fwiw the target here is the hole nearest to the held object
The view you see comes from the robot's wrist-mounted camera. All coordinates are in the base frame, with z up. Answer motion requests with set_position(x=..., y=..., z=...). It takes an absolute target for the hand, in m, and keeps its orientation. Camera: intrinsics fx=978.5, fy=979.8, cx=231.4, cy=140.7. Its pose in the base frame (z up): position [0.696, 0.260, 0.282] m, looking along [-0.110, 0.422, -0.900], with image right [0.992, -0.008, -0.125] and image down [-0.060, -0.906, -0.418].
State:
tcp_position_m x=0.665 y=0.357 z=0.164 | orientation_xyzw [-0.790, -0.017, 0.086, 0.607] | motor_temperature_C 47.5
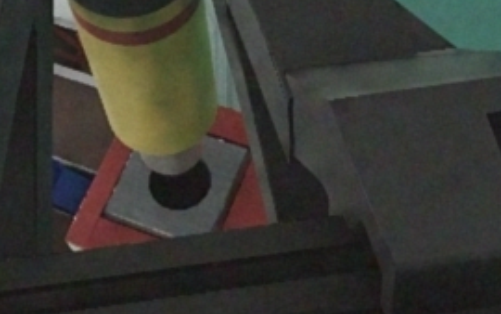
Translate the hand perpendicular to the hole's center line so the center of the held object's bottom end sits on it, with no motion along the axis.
set_position(x=0.664, y=0.356, z=0.164)
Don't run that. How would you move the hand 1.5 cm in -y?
set_position(x=0.665, y=0.342, z=0.164)
